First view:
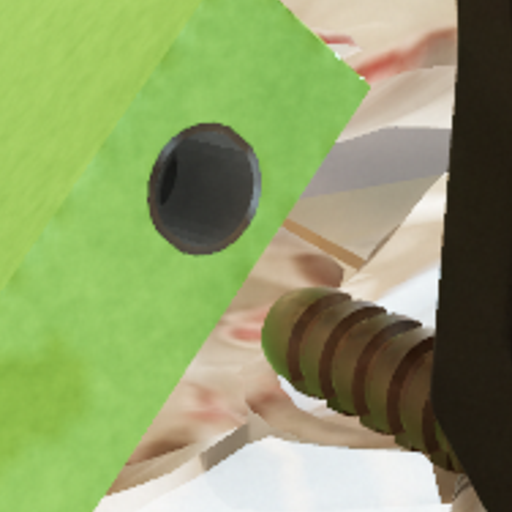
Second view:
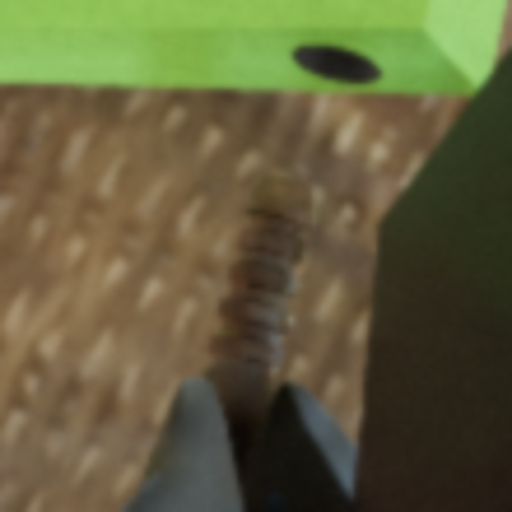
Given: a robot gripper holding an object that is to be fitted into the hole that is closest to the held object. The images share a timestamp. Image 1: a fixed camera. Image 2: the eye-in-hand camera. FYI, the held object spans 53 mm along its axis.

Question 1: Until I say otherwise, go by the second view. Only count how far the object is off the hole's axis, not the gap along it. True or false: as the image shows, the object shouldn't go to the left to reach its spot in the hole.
True
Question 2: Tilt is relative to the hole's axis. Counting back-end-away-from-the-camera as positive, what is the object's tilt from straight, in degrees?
5 degrees
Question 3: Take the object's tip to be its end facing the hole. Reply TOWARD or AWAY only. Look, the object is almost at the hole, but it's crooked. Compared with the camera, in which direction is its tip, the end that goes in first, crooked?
TOWARD
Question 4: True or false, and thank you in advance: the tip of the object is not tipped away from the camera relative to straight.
True
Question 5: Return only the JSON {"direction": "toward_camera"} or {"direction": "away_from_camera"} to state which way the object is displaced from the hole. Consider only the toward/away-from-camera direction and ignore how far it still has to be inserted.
{"direction": "away_from_camera"}
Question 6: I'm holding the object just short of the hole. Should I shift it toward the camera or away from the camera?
I should shift it toward the camera.
